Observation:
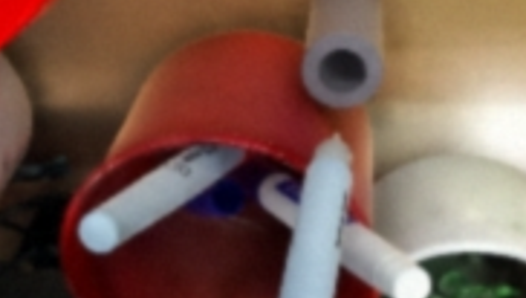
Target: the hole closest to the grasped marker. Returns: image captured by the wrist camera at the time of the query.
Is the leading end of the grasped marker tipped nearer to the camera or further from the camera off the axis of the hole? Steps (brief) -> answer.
If it were straight, the grasped marker would be seen about 29° from end-on
It's seen about 39° from end-on
Its rear end leans 39 - 29 = 10° further from the camera, so its leading end points nearer to the camera
Final answer: nearer
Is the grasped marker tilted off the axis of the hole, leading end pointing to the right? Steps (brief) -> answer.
Leading end at [336, 134]
30 mm back along its center line: [320, 222]
If it were straight, that would be at [332, 205]
The difference has a component of 10.4 px to the left
At about 4.76 px/mm, that's 10.4 / 4.76 = 2.2 mm
Its rear end leans asin(2.2 / 30) = 4° that way, so its leading end points to the right
Final answer: yes
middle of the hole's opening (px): [342, 71]
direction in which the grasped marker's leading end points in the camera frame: [0.16, -0.69, 0.71]
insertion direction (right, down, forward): [0.08, -0.57, 0.82]
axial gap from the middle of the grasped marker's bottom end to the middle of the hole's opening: 35.1 mm
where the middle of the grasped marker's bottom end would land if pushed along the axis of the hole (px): [341, 71]
